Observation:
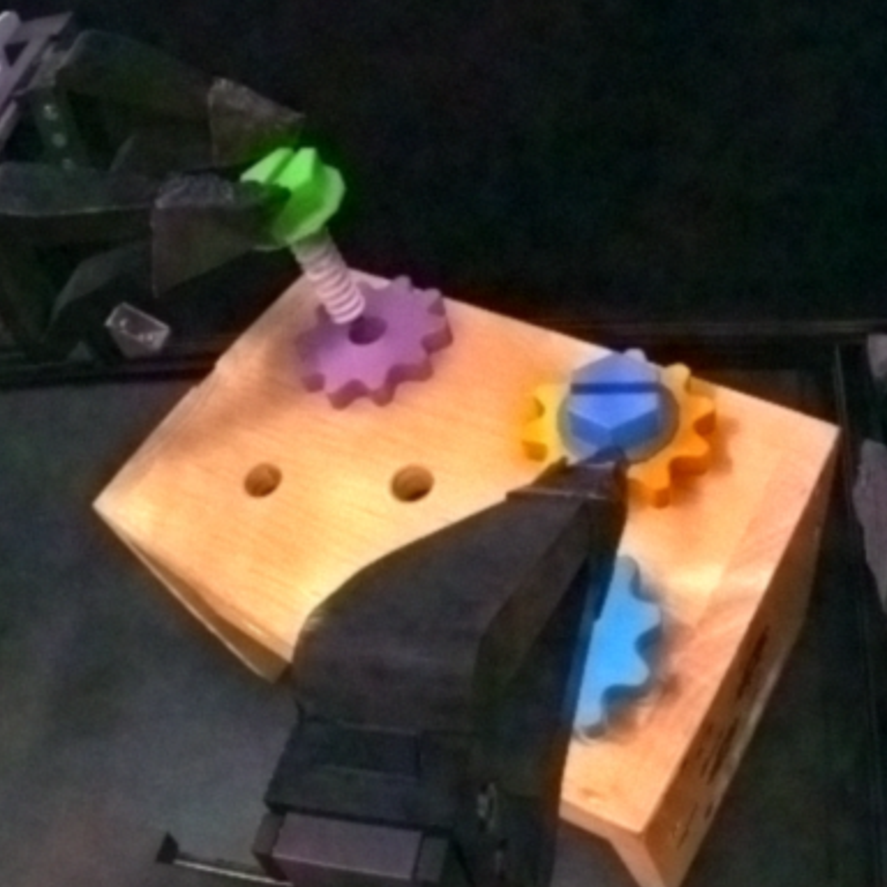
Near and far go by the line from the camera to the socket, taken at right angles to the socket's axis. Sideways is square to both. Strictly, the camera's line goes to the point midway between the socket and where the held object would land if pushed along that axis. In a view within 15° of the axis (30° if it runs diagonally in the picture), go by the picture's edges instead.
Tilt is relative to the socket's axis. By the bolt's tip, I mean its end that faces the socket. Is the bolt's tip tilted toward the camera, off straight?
No.

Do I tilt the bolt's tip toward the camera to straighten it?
Yes.

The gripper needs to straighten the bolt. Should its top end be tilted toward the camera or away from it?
away

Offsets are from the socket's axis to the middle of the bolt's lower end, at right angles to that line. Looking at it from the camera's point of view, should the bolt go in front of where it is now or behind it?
front

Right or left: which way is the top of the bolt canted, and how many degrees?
Left, 6 degrees

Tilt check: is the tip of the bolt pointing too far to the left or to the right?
right

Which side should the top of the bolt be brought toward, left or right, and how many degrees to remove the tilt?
Right, 6°

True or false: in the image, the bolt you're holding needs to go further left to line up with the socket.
False

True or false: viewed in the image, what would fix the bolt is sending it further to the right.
True

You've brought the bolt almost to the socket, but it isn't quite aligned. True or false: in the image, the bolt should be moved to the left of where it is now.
False
